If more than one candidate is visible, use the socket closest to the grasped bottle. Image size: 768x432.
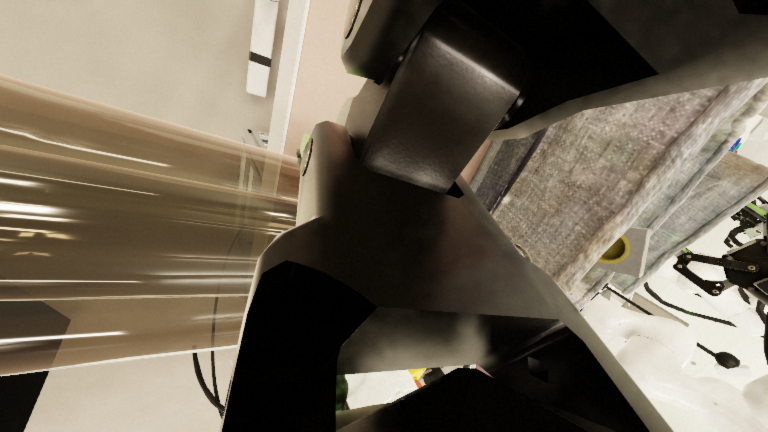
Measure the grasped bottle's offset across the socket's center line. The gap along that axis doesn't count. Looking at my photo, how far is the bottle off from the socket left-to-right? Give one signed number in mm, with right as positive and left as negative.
+1.3 mm

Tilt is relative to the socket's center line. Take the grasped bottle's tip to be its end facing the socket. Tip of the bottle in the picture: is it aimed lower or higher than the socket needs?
lower

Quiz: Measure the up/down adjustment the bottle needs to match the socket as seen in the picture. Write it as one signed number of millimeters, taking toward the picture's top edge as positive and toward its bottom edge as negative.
-7.2 mm
